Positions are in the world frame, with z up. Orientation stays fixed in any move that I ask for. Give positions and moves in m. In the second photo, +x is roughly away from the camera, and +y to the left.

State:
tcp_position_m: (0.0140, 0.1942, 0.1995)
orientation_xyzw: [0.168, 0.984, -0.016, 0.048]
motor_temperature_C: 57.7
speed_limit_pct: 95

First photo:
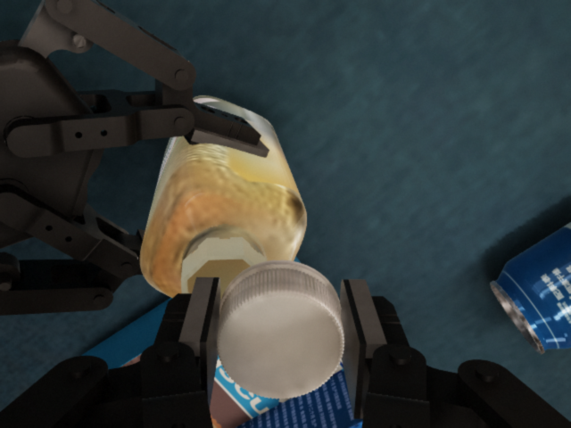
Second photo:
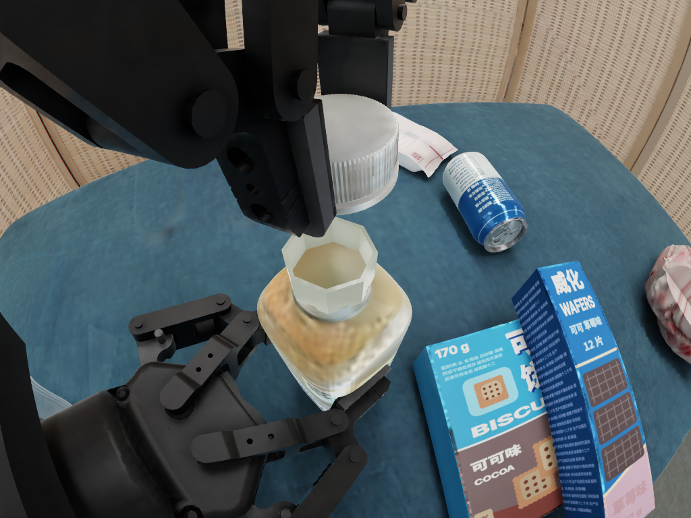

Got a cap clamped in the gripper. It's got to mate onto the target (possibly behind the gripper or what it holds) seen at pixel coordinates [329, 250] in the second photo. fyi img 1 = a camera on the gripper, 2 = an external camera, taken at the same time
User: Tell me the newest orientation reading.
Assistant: [0.168, 0.984, -0.016, 0.048]
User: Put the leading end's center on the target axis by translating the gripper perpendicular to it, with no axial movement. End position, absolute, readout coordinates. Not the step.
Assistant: (-0.0018, 0.1956, 0.1995)
